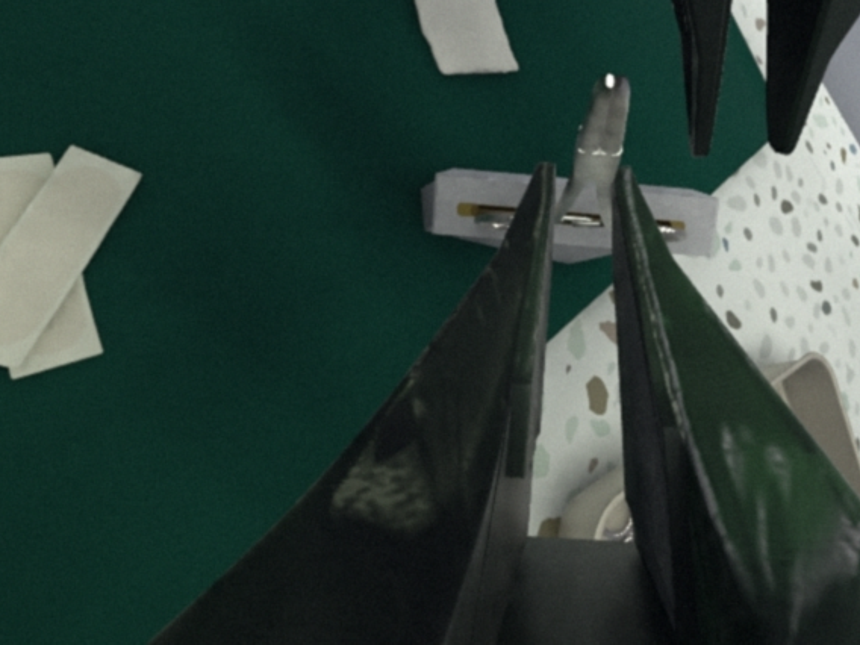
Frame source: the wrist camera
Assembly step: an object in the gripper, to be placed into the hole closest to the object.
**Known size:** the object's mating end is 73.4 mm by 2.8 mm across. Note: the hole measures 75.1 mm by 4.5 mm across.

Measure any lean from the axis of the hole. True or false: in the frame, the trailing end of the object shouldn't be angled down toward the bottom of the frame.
False

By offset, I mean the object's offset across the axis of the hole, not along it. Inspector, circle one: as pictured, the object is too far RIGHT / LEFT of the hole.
Right

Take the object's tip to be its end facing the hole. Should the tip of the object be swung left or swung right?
It should be swung left.

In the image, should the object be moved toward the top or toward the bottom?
Top

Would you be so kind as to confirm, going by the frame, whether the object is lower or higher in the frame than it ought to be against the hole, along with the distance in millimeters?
Lower, 5.2 mm

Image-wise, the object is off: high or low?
Low
